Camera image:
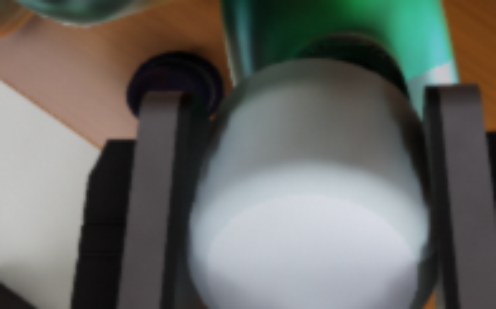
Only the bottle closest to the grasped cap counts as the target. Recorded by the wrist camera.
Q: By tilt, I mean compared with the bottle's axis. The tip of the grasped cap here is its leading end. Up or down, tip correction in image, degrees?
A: Down 26°

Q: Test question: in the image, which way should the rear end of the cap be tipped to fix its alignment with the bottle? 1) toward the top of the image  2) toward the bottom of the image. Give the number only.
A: 1

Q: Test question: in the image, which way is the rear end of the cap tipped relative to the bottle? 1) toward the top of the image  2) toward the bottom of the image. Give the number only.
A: 2

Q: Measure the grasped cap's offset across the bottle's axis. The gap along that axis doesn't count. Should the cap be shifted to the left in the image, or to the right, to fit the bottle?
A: It should be shifted to the right.

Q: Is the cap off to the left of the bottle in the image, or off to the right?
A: It's off to the left.

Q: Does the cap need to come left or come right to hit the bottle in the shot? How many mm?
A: Right, 3.7 mm

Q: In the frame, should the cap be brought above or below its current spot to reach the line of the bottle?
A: Above

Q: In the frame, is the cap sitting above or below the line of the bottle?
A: Below

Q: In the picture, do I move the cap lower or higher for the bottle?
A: Move it higher in the picture.
